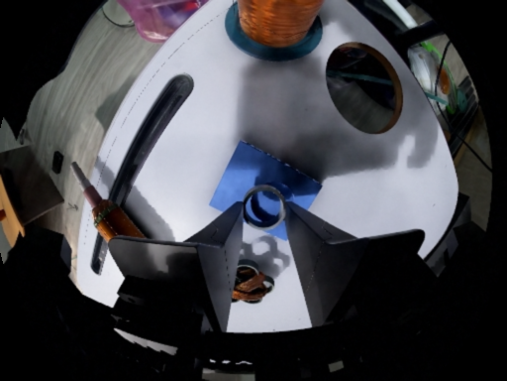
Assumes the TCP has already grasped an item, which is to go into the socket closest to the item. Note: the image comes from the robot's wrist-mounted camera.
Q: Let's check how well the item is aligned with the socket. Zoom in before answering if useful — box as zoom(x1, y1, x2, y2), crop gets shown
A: zoom(180, 140, 290, 250)
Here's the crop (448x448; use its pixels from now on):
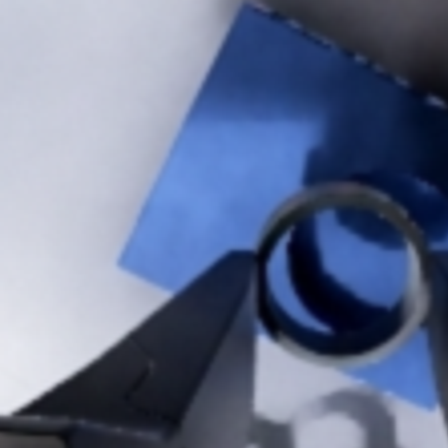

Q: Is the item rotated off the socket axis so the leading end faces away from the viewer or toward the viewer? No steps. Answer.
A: Away

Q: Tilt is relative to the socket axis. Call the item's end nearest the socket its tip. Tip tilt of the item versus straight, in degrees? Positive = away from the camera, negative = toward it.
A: +6°

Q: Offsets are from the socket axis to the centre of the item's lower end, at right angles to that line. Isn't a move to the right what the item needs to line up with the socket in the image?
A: Yes

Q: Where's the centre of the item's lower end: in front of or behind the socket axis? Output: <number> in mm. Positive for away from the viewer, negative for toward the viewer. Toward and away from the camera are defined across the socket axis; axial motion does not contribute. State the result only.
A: -3.6

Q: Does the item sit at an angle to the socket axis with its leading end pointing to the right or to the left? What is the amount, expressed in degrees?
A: Left, 3 degrees

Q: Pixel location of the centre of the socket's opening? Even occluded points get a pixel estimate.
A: x=378, y=259

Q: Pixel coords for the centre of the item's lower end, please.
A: x=338, y=265

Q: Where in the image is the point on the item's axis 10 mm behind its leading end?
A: x=343, y=283

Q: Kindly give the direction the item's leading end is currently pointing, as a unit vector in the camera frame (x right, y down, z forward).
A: [-0.02, -0.20, 0.98]

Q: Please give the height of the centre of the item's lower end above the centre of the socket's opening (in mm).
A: 7.8 mm

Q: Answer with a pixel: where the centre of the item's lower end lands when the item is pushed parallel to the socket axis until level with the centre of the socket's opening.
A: x=336, y=247
